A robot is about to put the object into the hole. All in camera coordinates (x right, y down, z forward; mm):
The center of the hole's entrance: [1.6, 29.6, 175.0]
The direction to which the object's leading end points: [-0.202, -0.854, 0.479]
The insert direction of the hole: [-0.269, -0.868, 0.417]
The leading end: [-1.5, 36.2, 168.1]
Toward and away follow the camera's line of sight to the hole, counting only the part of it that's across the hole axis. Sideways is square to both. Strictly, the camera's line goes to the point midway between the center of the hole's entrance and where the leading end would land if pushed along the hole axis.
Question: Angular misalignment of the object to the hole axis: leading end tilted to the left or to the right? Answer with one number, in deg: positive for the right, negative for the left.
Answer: 4

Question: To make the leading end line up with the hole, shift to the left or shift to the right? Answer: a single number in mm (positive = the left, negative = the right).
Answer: -5.1

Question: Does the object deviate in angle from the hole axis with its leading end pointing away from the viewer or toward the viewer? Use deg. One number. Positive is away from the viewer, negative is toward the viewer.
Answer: 4

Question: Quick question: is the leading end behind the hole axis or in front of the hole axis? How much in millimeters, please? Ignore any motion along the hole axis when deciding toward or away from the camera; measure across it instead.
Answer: In front, 3.8 mm
